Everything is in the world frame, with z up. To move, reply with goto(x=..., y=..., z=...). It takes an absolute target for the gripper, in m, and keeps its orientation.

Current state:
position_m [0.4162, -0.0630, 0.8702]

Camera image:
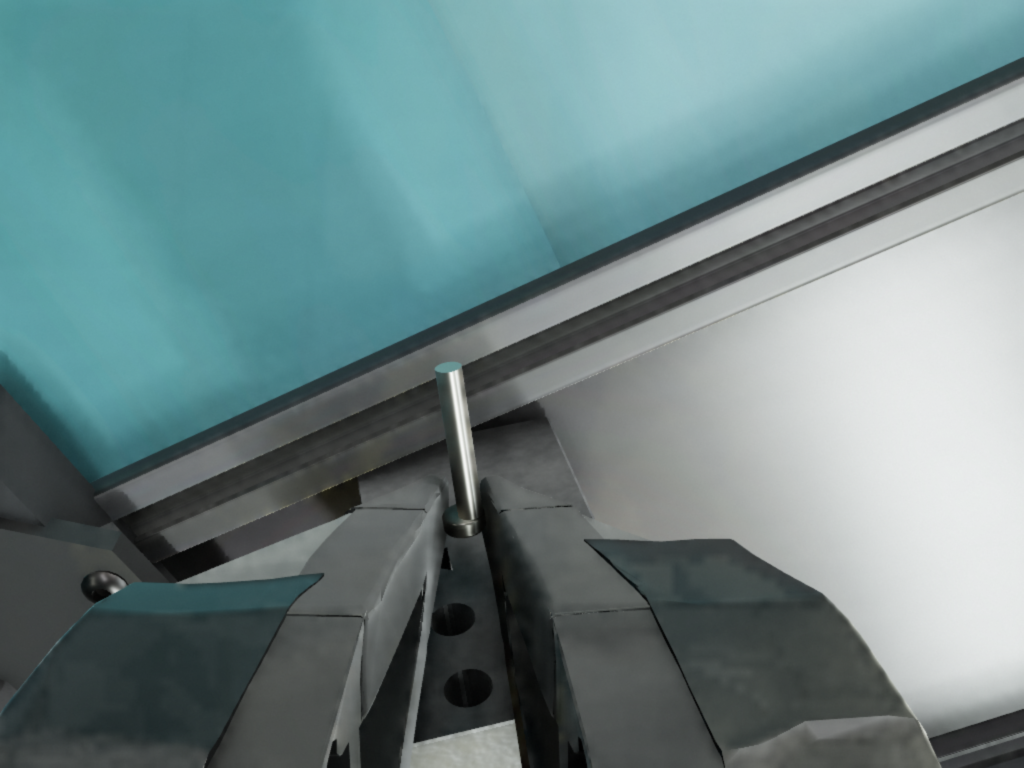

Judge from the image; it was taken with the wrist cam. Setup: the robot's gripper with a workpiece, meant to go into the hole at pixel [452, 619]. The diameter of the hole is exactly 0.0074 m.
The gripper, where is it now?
[0.4162, -0.0630, 0.8702]
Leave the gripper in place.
goto(x=0.4162, y=-0.0630, z=0.8702)
